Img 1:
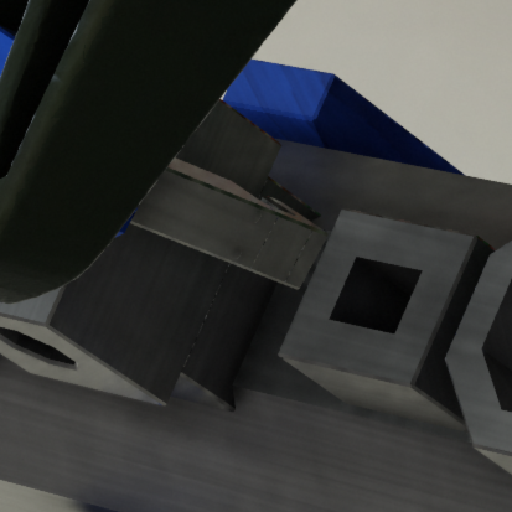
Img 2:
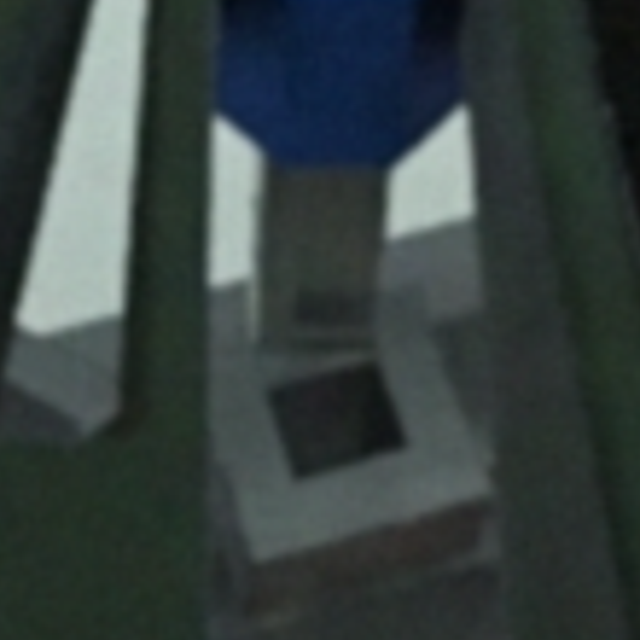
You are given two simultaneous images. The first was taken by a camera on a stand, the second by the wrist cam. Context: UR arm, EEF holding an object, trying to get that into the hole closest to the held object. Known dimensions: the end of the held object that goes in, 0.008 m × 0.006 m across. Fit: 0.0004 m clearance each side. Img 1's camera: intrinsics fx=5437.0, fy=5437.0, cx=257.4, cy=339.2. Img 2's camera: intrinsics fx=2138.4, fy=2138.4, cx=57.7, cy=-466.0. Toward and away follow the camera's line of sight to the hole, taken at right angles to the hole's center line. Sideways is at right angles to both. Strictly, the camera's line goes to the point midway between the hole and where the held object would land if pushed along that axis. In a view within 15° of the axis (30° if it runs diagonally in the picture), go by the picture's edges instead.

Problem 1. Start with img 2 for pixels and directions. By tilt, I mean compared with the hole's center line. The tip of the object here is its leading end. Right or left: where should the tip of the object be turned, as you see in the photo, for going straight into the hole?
left
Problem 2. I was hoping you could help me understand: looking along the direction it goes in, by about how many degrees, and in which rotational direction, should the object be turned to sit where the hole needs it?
16° counterclockwise
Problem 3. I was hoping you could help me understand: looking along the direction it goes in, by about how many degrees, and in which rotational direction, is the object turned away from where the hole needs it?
16° clockwise
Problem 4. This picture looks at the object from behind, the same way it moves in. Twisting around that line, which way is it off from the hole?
Clockwise.
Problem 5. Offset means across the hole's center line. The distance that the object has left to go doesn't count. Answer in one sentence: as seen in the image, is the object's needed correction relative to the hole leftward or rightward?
Its needed correction is rightward.
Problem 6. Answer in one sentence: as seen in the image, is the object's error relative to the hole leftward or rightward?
Its error is leftward.
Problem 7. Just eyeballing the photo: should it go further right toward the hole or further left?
It should go further right.
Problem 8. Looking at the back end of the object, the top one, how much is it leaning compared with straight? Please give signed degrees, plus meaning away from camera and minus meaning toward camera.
+10°
